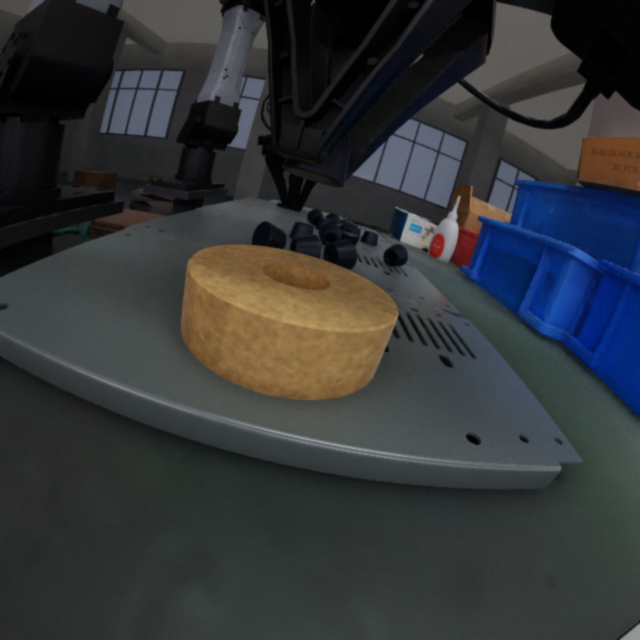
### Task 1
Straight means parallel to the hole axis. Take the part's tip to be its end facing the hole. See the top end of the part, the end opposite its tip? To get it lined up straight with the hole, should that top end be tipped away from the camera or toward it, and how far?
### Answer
Toward the camera, 7 degrees.
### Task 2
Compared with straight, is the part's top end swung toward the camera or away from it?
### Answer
The top end is swung away from the camera.
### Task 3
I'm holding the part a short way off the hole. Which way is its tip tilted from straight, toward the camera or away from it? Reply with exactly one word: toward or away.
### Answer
toward
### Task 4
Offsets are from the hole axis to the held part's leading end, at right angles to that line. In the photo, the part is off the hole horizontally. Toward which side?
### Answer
The left side
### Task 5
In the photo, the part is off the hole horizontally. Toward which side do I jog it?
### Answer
The right side
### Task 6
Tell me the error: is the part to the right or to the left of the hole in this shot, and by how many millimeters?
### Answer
To the left, 2.8 millimeters
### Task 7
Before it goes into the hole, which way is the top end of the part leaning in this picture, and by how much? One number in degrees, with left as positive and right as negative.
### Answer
-3°
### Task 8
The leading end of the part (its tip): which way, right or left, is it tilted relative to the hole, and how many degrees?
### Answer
Left, 3°
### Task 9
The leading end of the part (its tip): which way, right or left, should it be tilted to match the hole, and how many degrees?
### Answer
Right, 3°
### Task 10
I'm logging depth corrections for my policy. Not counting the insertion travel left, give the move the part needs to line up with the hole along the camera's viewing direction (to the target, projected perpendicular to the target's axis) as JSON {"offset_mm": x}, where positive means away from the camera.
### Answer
{"offset_mm": -6.3}
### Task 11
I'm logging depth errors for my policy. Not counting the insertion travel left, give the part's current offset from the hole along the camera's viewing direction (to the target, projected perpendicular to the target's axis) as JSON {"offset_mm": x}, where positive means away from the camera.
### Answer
{"offset_mm": 6.3}
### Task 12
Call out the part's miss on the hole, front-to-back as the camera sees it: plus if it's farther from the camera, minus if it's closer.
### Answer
+6.3 mm
